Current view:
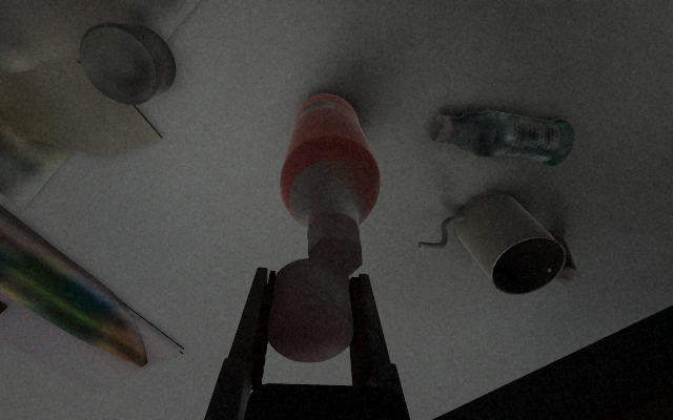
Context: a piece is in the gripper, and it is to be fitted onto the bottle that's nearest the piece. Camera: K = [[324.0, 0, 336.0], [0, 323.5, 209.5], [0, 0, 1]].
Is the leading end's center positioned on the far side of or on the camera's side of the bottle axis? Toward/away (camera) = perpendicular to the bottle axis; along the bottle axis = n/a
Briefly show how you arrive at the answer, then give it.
Leading end at (311, 289), bottle at (335, 257)
Gap along the axis ≈ 13.7 mm
Pushed straight on, it lands at (312, 267)
Its miss has a component of 8.8 px away from the camera
Scale that way ≈ 1.83 px/mm
Offset = 8.8 / 1.83 = 4.8 mm
=> Far side
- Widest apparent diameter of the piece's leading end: 79 px
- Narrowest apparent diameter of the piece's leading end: 60 px
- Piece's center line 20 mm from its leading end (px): (310, 330)
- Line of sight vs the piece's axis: 43 degrees
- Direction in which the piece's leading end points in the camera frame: [-0.05, -0.48, 0.87]
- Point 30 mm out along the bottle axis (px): (340, 310)
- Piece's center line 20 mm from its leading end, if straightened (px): (311, 330)
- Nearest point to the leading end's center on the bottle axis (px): (337, 279)
